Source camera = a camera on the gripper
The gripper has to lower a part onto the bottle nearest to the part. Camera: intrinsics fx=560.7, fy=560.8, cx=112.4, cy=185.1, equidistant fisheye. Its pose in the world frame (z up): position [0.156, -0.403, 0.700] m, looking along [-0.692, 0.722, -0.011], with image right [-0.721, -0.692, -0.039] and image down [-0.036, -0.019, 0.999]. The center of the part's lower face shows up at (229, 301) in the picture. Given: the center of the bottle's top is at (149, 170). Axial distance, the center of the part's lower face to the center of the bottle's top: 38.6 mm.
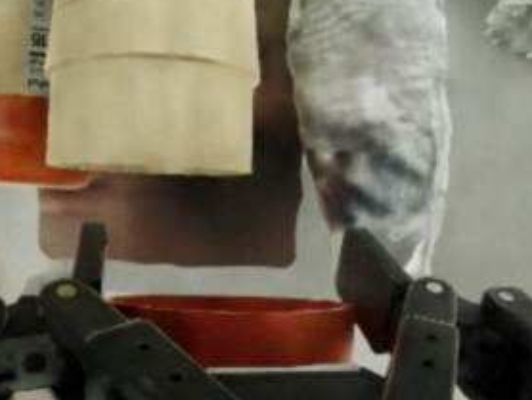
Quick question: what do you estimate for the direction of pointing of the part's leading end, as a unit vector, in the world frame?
[-0.09, 0.09, -0.99]
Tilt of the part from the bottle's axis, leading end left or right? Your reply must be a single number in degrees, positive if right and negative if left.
-0.8
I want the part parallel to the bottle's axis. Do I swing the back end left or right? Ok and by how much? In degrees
Left, 0.8 degrees
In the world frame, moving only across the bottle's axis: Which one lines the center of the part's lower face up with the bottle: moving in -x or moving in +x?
-x
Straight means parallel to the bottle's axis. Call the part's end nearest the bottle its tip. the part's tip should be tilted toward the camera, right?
yes
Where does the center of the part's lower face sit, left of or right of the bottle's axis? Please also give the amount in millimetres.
Right, 26.6 mm
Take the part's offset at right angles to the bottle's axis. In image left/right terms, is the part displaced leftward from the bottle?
No
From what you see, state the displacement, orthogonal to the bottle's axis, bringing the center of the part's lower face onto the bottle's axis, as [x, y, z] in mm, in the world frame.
[-2.5, 36.0, 0.0]
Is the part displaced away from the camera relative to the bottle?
No
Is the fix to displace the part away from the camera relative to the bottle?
Yes
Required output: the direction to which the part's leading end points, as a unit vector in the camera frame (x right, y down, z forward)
[0.04, -0.99, 0.14]
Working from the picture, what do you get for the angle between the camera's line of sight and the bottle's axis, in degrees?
87.6 degrees
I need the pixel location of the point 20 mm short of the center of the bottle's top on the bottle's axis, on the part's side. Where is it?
(147, 229)
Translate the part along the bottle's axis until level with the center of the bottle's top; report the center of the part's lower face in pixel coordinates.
(235, 169)
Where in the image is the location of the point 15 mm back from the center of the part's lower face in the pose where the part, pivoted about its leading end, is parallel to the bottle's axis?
(225, 350)
